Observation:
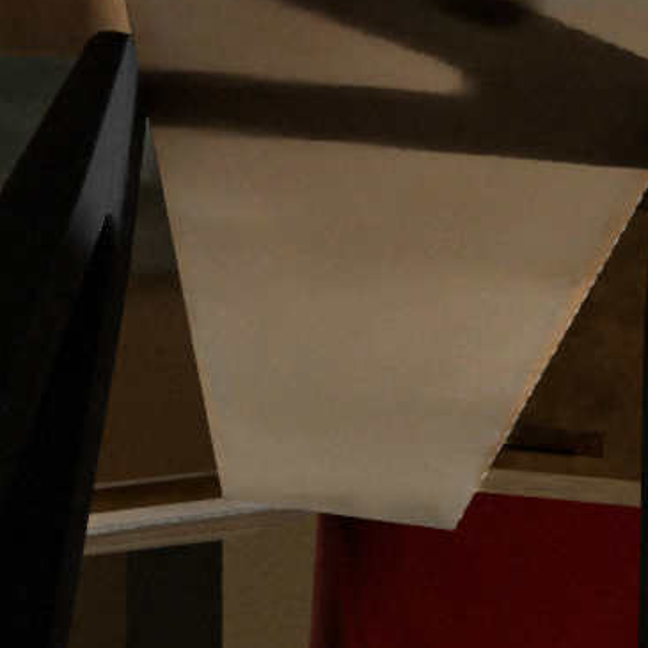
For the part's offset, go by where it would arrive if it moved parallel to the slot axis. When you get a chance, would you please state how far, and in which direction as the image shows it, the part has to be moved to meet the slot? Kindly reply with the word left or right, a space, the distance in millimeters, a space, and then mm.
right 35.3 mm
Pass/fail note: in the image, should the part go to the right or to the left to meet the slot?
To the right
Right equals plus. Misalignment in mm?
-35.3 mm
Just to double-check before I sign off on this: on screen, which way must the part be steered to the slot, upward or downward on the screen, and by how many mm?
Upward, 15.0 mm
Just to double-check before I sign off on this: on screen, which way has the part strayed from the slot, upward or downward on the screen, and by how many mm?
Downward, 15.0 mm
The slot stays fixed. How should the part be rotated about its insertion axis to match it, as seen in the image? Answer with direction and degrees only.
counterclockwise 2 degrees
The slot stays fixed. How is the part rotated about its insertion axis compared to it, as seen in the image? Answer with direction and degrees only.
clockwise 2 degrees
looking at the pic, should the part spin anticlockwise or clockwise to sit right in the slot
anticlockwise
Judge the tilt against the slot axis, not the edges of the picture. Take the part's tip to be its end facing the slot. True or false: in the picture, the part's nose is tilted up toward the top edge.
False
